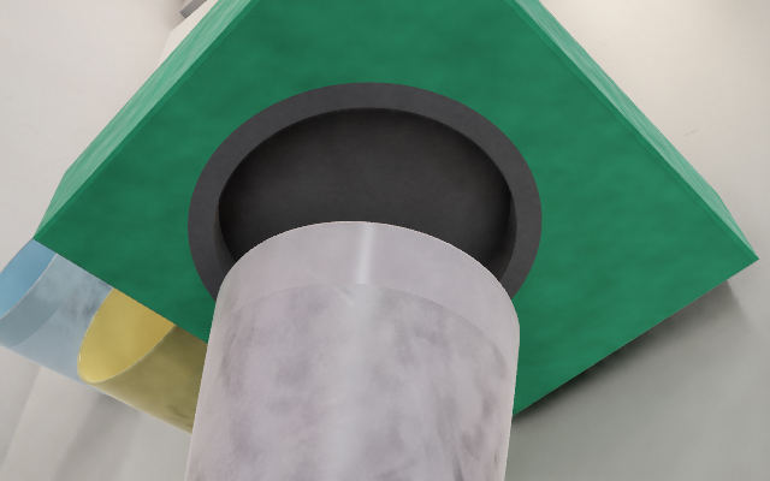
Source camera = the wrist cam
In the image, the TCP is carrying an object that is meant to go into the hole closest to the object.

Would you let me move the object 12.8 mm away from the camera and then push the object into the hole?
Not yet. That move goes the wrong way. Tilt the object's rear end 8° right and 5° toward the camera, pivoting on its leading end. Move the object 12.8 mm toward the camera. Then guide it straight in.

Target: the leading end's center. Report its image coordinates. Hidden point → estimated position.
[366, 333]

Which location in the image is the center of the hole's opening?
[366, 241]

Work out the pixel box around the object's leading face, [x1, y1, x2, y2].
[216, 219, 519, 422]

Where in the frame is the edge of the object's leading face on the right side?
[519, 343]

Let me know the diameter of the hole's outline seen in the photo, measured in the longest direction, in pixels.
303

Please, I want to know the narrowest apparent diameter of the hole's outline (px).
240

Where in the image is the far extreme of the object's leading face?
[371, 422]

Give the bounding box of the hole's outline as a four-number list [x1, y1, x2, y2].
[214, 107, 516, 348]

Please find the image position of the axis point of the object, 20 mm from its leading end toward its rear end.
[356, 398]

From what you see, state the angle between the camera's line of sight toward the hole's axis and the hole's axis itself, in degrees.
38

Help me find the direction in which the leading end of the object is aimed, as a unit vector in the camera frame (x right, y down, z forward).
[0.09, -0.68, 0.73]

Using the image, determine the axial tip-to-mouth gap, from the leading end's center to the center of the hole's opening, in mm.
20.9

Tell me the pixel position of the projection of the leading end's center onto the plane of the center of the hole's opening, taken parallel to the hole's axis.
[364, 279]
